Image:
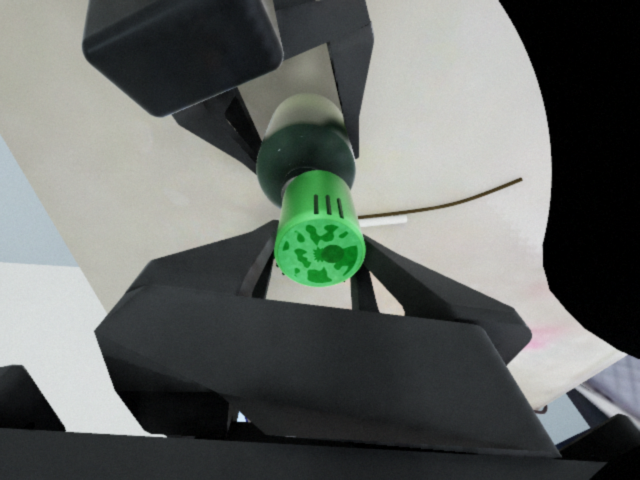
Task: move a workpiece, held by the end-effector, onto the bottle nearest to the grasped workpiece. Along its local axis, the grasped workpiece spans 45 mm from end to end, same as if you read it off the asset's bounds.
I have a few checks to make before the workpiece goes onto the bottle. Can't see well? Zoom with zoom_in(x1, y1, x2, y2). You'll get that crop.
zoom_in(240, 150, 380, 290)
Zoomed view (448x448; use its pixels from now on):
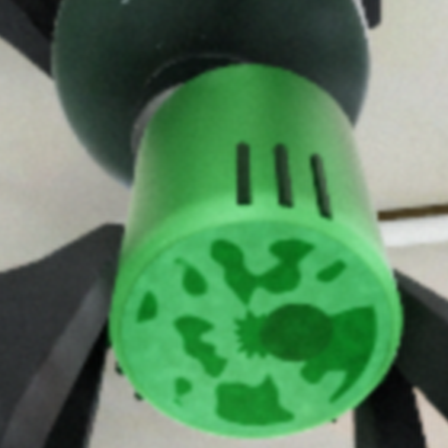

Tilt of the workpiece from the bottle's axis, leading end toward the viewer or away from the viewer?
away

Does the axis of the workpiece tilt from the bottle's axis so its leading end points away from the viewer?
yes

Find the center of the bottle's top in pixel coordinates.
[208, 152]

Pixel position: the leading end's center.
[248, 169]

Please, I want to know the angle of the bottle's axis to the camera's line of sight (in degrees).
31°

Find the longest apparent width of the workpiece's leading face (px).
221 px

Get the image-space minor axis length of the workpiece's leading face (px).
197 px

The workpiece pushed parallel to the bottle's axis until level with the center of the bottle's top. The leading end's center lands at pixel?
[248, 161]

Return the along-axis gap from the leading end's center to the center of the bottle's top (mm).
3 mm

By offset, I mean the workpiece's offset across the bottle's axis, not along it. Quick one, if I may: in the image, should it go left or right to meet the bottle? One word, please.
left

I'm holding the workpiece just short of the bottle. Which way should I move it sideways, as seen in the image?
Left.

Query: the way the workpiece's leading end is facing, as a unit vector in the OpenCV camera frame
[-0.03, -0.57, 0.82]

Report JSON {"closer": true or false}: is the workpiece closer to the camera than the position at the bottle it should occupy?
{"closer": false}

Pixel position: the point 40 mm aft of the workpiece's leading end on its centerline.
[255, 313]

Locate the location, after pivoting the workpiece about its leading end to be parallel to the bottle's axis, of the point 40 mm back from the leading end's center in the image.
[251, 332]
